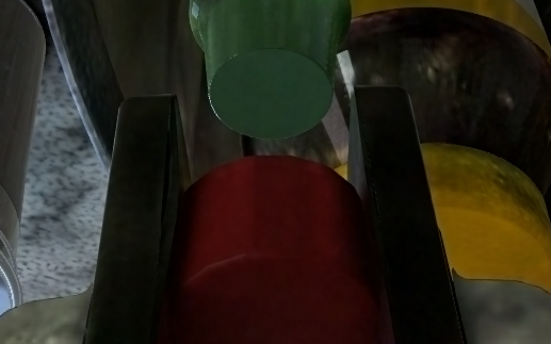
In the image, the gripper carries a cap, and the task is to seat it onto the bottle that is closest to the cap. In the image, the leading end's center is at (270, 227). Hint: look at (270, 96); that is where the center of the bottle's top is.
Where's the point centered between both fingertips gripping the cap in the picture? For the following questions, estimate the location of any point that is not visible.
(265, 137)
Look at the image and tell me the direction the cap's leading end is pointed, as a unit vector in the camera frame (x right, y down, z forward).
[-0.01, -0.61, 0.80]
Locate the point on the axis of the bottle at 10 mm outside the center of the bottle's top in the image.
(270, 146)
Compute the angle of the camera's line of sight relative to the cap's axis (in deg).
46.6°
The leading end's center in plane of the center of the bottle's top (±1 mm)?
no
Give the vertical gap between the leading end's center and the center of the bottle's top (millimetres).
25 mm
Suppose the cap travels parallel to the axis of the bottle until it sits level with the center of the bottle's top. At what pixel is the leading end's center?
(270, 86)
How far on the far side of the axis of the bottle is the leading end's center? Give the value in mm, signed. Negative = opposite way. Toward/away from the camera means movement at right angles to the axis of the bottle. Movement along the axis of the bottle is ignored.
-2
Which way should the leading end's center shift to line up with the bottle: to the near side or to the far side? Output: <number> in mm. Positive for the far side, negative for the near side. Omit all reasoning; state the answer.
2
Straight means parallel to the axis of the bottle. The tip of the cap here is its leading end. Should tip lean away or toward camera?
toward
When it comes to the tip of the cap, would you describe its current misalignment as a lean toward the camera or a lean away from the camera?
Away
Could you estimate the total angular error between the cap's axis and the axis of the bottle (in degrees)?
4.5°
